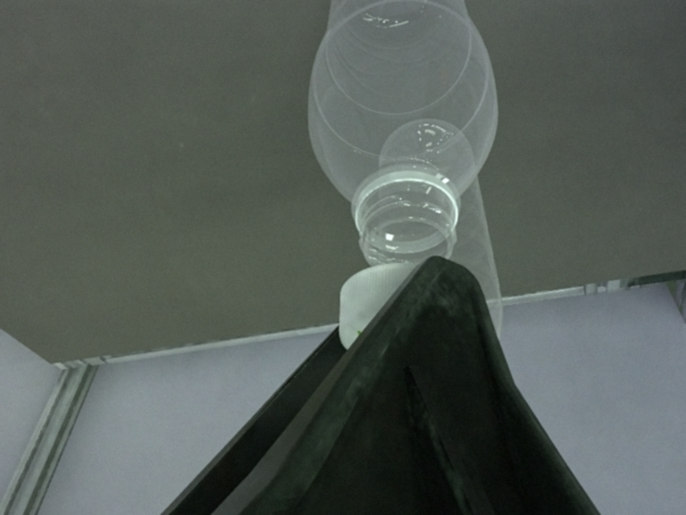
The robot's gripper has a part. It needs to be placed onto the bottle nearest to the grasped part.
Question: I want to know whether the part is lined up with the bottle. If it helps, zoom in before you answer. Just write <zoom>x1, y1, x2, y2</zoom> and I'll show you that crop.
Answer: <zoom>300, 150, 530, 380</zoom>
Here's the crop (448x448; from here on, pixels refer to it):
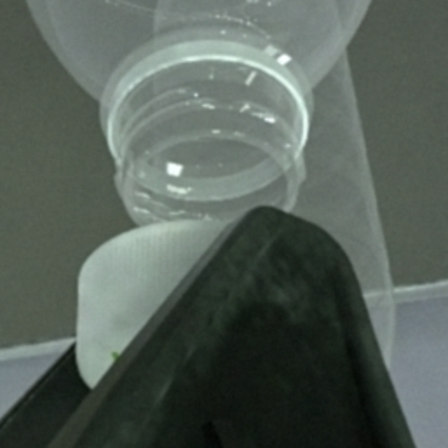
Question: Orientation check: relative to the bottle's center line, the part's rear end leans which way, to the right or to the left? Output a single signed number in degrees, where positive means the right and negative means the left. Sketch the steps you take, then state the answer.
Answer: Leading end at (196, 286)
10 mm back along its center line: (197, 356)
If it were straight, that would be at (198, 351)
The difference has a component of 1.3 px to the left
At about 8.21 px/mm, that's 1.3 / 8.21 = 0.2 mm
Its rear end leans asin(0.2 / 10) = 1° that way, so its leading end points to the right
Final answer: -1
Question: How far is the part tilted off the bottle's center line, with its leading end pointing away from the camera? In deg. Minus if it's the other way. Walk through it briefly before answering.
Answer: If it were straight, the part would be seen about 52° from end-on
It's seen about 58° from end-on
Its rear end leans 58 - 52 = 6° further from the camera, so its leading end points nearer to the camera
Final answer: -6
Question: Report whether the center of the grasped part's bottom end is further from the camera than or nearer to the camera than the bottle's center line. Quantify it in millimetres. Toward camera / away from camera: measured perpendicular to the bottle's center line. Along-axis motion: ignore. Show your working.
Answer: Leading end at (196, 286), bottle at (209, 194)
Gap along the axis ≈ 17.6 mm
Pushed straight on, it lands at (193, 187)
Its miss has a component of 7.3 px nearer to the camera
Scale that way ≈ 4.84 px/mm
Offset = 7.3 / 4.84 = 1.5 mm
Final answer: Nearer, 1.5 mm
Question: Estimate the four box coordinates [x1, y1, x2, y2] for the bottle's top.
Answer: [122, 130, 299, 250]
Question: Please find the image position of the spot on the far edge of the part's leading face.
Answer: (199, 343)
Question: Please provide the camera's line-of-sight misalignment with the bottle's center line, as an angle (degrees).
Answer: 47 degrees
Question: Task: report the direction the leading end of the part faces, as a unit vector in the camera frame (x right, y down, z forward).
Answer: [0.05, -0.81, 0.59]
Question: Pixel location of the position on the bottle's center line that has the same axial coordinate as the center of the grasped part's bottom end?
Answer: (214, 293)
